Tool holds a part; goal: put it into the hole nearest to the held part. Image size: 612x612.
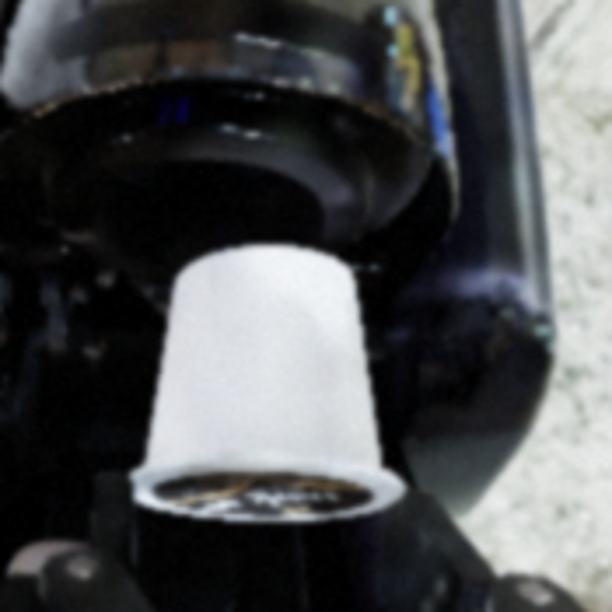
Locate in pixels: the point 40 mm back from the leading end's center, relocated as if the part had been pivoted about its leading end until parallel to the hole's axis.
[257, 481]
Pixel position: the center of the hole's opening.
[203, 223]
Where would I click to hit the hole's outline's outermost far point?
[205, 273]
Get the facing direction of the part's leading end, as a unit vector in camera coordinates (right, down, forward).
[0.05, -0.96, 0.27]
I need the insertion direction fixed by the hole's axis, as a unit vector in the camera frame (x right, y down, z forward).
[0.06, -0.97, 0.24]
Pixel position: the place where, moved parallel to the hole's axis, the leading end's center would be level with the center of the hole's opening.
[264, 243]
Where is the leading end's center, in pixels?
[263, 287]
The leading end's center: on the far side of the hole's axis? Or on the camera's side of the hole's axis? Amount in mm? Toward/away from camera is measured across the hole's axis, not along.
far side, 8.2 mm
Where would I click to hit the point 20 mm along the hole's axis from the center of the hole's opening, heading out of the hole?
[199, 317]
